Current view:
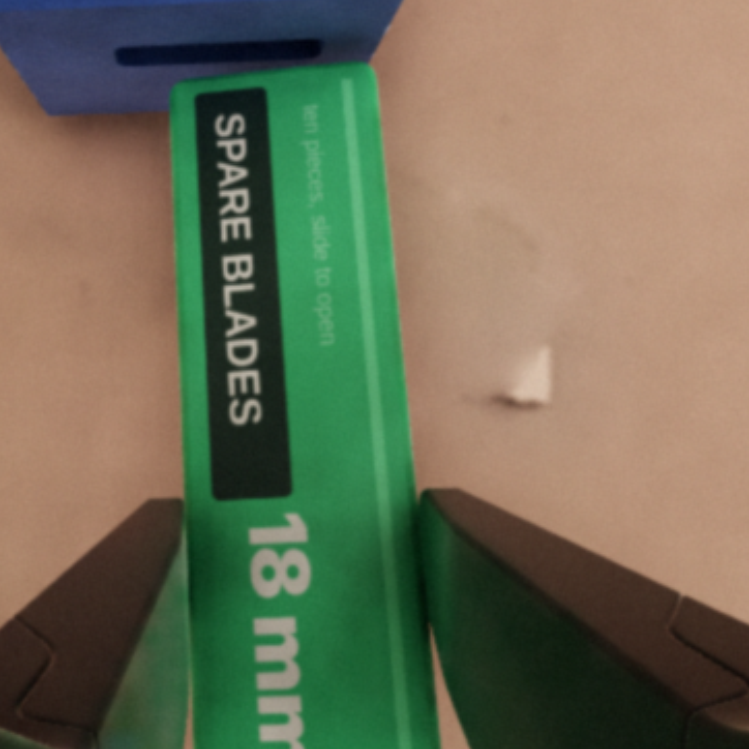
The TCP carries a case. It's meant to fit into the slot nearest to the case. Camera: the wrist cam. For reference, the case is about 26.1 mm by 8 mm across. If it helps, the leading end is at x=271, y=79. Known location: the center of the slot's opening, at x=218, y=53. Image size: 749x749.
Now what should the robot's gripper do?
Swing the case's tail end 15° further from the camera, pivoting on its leading end. Twist it 6° clockwise, as seen from its tail end. Move the case 6.6 mm to the left. Then push it straight in.
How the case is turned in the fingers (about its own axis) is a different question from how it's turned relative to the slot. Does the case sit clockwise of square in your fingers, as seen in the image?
No
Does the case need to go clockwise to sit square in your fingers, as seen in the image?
Yes
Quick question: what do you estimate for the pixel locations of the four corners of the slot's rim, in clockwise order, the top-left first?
x=111, y=47, x=327, y=38, x=319, y=58, x=118, y=67
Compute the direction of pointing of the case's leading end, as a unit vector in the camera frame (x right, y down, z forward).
[-0.04, -0.96, 0.26]
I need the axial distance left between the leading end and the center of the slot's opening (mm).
3.9 mm
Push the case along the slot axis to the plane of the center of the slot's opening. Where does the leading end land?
x=270, y=49
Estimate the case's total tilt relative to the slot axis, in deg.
15°
